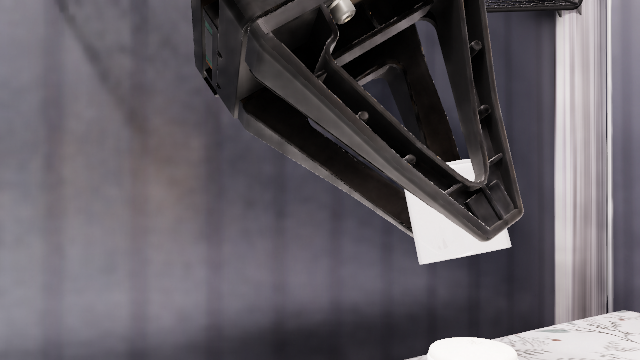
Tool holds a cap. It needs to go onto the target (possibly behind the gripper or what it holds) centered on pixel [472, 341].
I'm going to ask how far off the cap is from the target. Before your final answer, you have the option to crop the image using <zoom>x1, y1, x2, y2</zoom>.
<zoom>350, 160, 550, 360</zoom>
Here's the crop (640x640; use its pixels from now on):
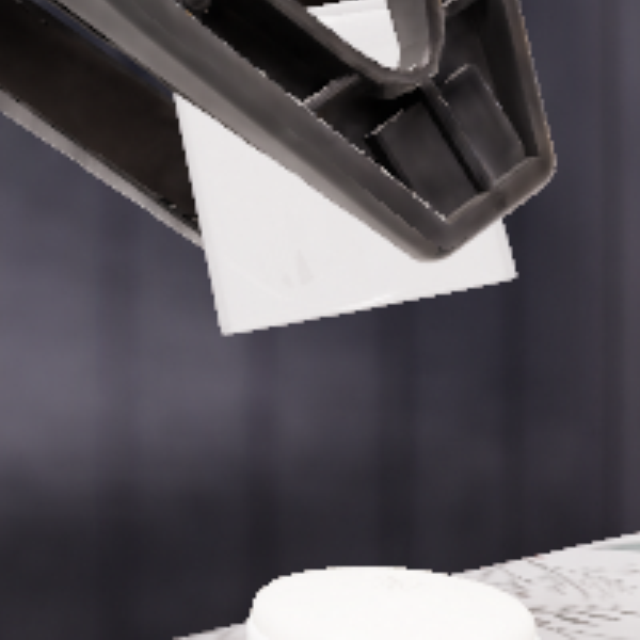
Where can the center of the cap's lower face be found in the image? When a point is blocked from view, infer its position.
(367, 306)
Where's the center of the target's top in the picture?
(391, 582)
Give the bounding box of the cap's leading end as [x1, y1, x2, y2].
[222, 277, 517, 334]
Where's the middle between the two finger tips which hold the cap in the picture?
(401, 224)
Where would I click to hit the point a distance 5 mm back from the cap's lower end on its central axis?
(354, 251)
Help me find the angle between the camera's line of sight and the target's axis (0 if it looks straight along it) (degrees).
75
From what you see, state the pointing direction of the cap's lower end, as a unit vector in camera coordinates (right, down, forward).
[0.18, 0.97, -0.18]
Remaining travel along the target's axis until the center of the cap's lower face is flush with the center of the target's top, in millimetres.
21.4 mm
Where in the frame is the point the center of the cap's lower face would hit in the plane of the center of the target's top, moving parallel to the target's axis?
(368, 548)
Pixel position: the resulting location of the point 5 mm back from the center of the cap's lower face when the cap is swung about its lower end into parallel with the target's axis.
(367, 250)
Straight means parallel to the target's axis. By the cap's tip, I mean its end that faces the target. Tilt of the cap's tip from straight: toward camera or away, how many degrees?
Toward, 8°
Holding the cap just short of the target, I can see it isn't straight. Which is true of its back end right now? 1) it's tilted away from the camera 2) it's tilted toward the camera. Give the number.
1
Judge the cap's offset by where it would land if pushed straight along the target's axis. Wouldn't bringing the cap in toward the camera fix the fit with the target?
Yes
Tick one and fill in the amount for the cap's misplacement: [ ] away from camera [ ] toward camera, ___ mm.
Away from camera, 10.7 mm
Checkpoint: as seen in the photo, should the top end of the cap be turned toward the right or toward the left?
right
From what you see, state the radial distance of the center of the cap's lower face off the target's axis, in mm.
10.8
